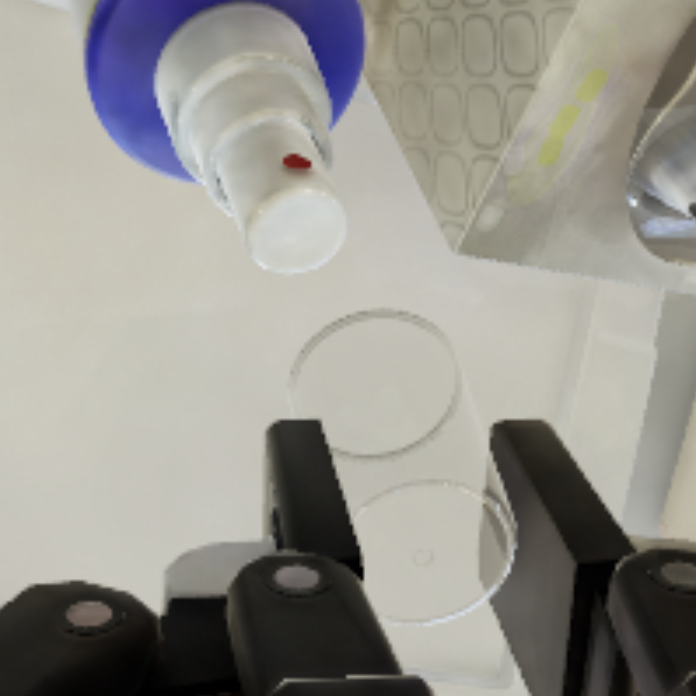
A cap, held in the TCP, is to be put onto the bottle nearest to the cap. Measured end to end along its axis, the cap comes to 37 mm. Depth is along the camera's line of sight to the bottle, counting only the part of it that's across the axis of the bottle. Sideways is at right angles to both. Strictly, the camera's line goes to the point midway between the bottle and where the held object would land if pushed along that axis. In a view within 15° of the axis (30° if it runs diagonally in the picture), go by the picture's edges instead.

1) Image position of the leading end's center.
(374, 387)

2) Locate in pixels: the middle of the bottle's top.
(298, 233)

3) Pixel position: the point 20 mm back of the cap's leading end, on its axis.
(399, 471)

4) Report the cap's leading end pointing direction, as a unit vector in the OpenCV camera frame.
[-0.03, -0.53, 0.85]

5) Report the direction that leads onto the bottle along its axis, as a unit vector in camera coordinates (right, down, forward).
[-0.17, -0.66, 0.73]

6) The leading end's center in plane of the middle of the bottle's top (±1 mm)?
No

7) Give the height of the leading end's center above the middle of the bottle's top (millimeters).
37.2 mm

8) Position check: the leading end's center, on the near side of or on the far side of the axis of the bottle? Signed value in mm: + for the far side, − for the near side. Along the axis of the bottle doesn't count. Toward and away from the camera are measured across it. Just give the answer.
-0.3

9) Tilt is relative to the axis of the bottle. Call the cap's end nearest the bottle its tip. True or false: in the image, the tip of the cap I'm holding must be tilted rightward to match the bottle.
False

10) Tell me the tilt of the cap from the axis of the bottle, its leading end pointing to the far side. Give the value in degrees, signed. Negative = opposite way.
13

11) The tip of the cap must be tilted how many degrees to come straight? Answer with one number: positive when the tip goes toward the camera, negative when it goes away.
+13°
